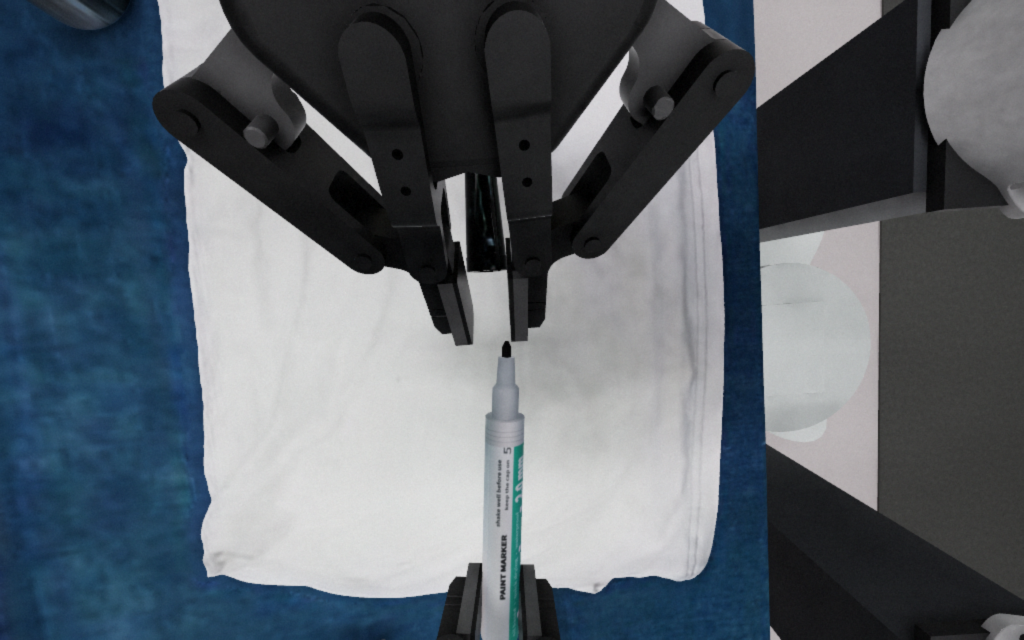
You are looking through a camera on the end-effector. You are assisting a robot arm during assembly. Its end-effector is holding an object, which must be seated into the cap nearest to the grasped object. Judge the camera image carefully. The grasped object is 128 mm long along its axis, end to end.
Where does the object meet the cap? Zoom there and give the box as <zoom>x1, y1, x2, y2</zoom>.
<zoom>380, 220, 590, 430</zoom>
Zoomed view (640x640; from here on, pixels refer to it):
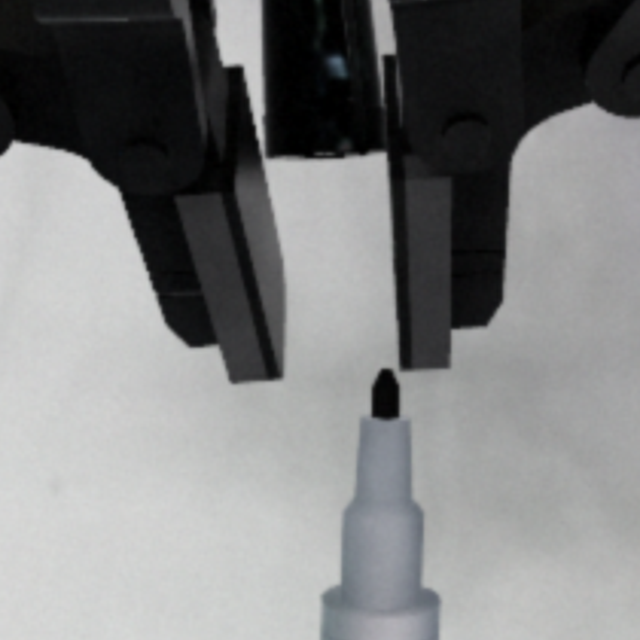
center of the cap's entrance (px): (326, 156)

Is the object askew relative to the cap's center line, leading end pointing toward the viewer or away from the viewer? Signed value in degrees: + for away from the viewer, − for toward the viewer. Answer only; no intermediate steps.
1
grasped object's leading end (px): (386, 368)
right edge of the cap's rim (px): (370, 153)
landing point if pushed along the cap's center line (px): (372, 153)
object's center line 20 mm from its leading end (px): (383, 514)
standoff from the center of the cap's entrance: 29.0 mm
